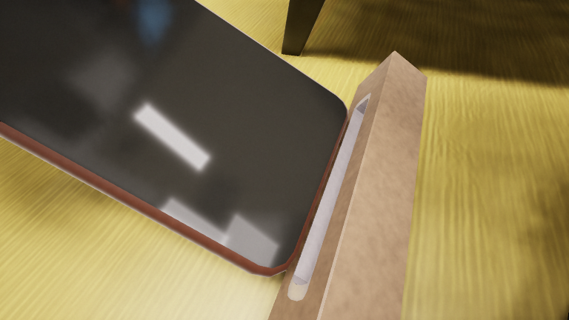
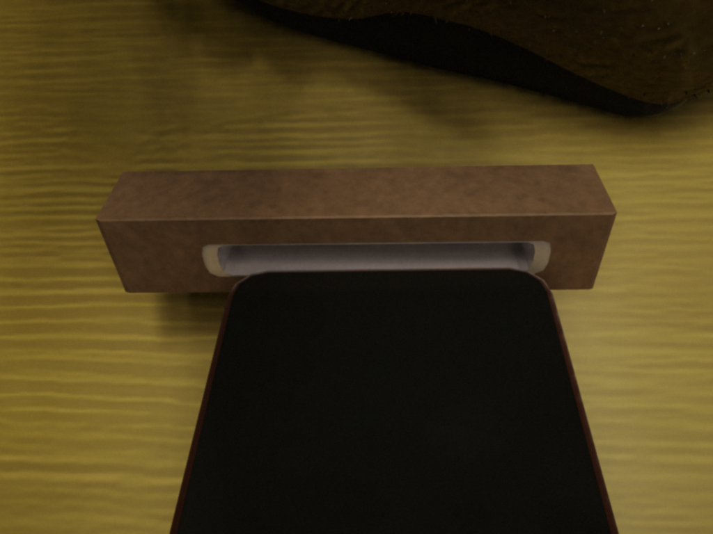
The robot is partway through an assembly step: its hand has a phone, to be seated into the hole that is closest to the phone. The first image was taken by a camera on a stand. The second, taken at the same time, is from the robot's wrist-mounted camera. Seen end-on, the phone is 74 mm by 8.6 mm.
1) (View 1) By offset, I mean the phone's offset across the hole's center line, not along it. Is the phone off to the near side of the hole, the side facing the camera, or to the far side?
far
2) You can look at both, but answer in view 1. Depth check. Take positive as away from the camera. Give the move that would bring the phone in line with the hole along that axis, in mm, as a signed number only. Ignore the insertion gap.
-1
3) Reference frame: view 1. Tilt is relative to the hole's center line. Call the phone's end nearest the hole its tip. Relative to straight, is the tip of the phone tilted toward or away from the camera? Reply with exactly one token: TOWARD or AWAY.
TOWARD
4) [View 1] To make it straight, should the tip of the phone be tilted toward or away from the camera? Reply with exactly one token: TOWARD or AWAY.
AWAY
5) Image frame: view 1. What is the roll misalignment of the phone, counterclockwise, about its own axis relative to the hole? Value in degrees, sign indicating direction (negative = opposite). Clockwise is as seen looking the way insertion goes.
1
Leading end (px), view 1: [323, 178]
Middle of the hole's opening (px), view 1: [338, 171]
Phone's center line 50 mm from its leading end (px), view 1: [195, 97]
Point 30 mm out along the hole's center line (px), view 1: [264, 120]
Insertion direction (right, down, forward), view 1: [0.82, 0.54, 0.15]
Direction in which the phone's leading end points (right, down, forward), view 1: [0.84, 0.52, 0.10]
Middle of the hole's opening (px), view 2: [374, 259]
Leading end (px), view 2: [387, 277]
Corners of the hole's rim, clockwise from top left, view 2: [214, 245], [537, 242], [530, 272], [222, 275]
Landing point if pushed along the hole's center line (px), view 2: [387, 271]
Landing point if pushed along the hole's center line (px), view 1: [329, 181]
